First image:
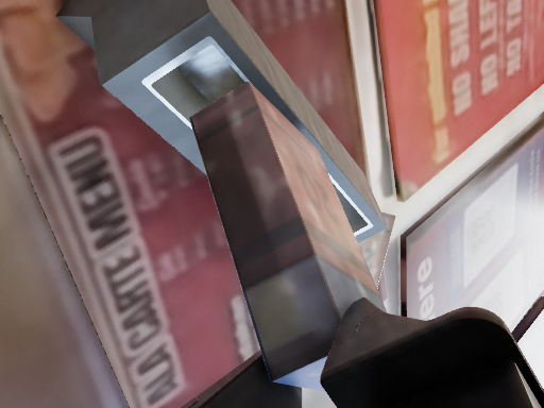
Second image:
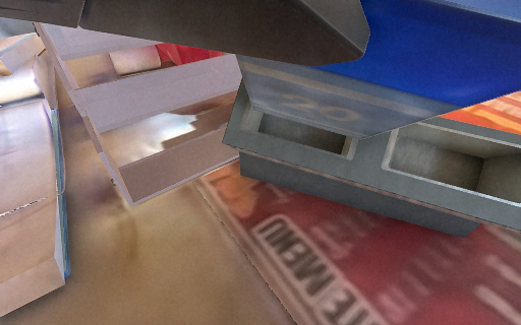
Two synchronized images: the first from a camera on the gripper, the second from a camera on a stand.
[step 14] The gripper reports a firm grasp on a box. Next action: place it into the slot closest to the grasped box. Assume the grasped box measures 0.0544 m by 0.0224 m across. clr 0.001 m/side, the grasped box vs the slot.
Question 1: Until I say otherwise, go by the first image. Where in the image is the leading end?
[259, 135]
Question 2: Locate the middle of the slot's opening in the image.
[228, 114]
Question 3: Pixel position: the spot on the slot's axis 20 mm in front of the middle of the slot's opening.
[240, 155]
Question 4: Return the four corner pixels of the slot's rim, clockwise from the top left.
[149, 85], [212, 43], [294, 139], [241, 171]
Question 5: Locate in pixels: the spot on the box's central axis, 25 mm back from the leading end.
[281, 196]
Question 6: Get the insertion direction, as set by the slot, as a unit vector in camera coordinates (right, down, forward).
[-0.24, -0.76, 0.61]
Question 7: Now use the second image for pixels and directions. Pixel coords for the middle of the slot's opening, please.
[299, 120]
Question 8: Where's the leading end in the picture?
[313, 102]
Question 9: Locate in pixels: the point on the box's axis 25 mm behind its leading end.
[324, 84]
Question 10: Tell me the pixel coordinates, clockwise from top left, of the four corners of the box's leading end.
[265, 65], [375, 95], [362, 140], [252, 109]
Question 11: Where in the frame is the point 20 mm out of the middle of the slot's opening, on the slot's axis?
[298, 108]
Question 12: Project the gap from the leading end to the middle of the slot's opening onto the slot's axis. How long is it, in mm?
12 mm
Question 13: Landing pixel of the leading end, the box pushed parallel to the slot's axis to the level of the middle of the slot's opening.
[312, 110]
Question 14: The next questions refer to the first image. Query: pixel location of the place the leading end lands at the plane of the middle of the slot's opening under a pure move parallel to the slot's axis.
[251, 111]
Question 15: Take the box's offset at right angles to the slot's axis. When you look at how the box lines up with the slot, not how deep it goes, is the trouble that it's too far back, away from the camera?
Yes
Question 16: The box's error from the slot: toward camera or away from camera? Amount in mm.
Away from camera, 2 mm.
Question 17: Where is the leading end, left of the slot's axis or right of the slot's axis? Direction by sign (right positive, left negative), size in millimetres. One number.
8
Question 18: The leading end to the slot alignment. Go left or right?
Left
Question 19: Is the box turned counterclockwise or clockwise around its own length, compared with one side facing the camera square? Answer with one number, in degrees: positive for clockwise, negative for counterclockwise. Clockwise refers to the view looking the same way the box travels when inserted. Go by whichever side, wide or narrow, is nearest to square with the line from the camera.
-17
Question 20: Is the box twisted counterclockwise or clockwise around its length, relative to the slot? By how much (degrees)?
1° counterclockwise
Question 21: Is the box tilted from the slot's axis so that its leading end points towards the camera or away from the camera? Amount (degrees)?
9° towards
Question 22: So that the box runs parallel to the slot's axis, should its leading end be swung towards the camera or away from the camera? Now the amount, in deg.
9° away
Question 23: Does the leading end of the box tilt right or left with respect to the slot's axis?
Left
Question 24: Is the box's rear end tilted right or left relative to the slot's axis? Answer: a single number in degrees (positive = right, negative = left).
2
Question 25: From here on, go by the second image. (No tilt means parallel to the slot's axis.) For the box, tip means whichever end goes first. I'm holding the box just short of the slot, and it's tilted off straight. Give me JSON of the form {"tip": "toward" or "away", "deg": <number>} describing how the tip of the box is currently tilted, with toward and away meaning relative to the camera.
{"tip": "away", "deg": 4}
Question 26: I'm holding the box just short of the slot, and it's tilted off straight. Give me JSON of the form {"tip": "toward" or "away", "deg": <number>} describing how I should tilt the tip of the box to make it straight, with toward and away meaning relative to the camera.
{"tip": "toward", "deg": 4}
